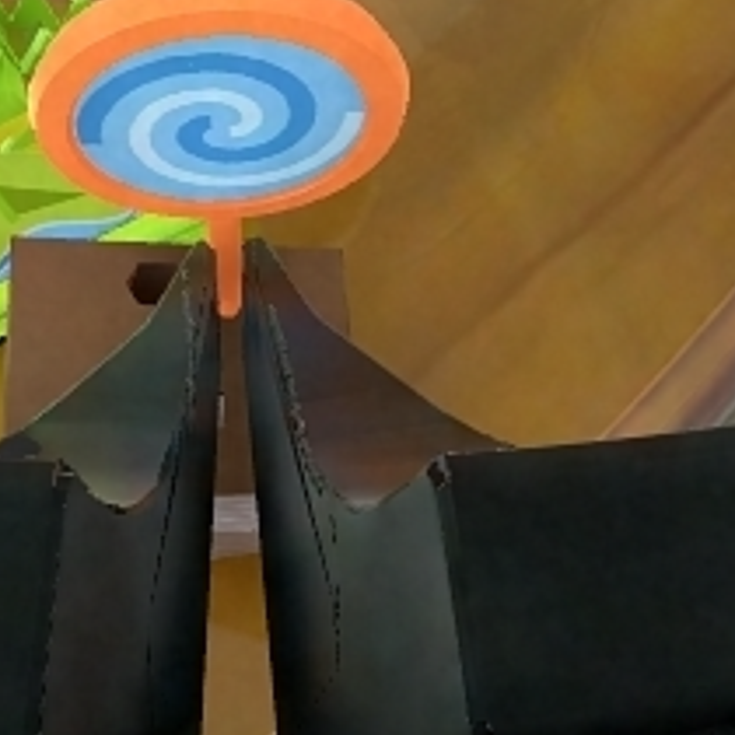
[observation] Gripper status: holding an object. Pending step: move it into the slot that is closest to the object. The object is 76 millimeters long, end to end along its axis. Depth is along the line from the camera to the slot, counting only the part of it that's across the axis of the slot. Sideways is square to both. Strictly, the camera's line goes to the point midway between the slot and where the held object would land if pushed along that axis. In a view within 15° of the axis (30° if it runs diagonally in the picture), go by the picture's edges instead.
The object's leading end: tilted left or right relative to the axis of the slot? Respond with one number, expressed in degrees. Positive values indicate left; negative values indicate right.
-12

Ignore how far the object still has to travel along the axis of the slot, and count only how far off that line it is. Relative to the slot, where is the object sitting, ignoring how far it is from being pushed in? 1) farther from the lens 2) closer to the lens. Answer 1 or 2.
2

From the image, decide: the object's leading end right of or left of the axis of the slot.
right

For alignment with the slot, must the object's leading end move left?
yes

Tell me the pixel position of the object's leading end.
(226, 306)

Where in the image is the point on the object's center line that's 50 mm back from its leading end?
(220, 131)

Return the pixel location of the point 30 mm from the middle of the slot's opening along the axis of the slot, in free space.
(238, 207)

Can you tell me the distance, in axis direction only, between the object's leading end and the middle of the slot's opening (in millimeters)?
3 mm

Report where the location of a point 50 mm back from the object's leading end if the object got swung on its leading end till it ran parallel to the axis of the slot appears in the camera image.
(308, 160)

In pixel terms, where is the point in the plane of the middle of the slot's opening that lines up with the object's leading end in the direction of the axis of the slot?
(223, 312)

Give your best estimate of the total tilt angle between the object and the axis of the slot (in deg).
12°
